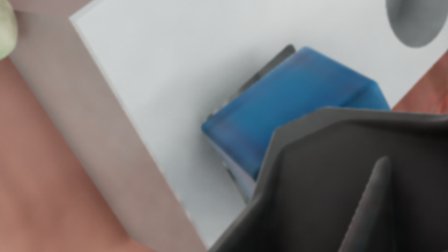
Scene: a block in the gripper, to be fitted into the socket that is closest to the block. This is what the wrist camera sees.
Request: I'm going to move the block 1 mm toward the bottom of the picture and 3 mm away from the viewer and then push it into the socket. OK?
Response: Not yet. Swing the block's rear end 13 degrees toward the top of the picture and 15 degrees away from the viewer, pivoting on its leading end. Turn it 6 degrees clockwise, as seen from its rear end. Then make that move, and push it straight in.

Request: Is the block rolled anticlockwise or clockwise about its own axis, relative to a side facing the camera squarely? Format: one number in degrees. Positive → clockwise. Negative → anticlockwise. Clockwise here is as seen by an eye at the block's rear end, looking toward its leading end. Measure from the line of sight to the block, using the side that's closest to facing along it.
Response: 17

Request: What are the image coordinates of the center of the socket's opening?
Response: [273, 133]

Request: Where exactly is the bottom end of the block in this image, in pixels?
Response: [283, 133]

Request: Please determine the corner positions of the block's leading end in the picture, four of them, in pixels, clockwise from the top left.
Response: [196, 125], [305, 41], [360, 140], [263, 218]

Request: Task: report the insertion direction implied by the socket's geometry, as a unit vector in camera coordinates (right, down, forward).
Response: [-0.72, -0.21, 0.66]

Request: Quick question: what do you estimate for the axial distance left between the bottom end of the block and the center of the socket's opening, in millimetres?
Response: 6 mm

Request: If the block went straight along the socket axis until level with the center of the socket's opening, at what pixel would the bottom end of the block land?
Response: [266, 129]
